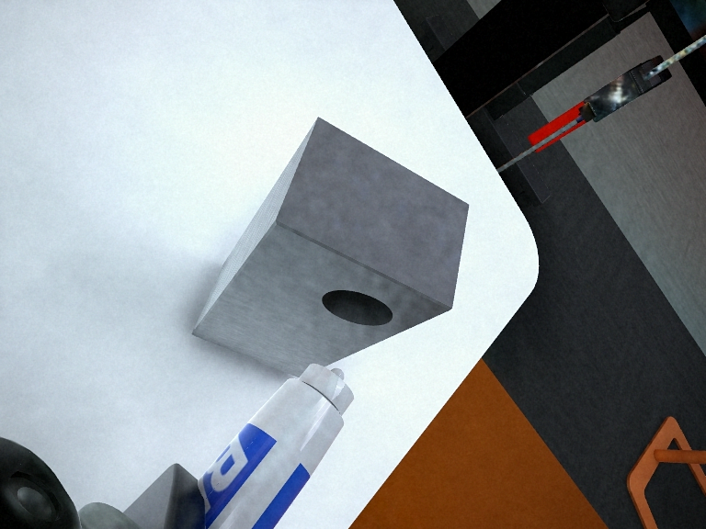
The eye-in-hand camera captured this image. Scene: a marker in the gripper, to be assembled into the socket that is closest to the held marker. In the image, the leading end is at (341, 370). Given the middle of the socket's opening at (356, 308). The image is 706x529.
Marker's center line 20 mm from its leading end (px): (284, 442)
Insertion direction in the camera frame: [0.25, -0.83, 0.50]
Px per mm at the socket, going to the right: 3.9
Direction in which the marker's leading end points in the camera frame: [0.58, -0.64, 0.50]
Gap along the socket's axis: 17.8 mm
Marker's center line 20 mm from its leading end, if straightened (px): (316, 460)
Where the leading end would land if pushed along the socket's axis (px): (359, 302)
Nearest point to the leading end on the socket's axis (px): (338, 375)
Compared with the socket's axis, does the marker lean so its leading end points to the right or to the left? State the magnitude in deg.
22° right
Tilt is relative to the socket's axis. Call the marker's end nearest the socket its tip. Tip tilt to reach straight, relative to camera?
4° toward the camera.
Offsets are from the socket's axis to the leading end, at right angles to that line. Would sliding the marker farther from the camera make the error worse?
No
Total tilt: 22°
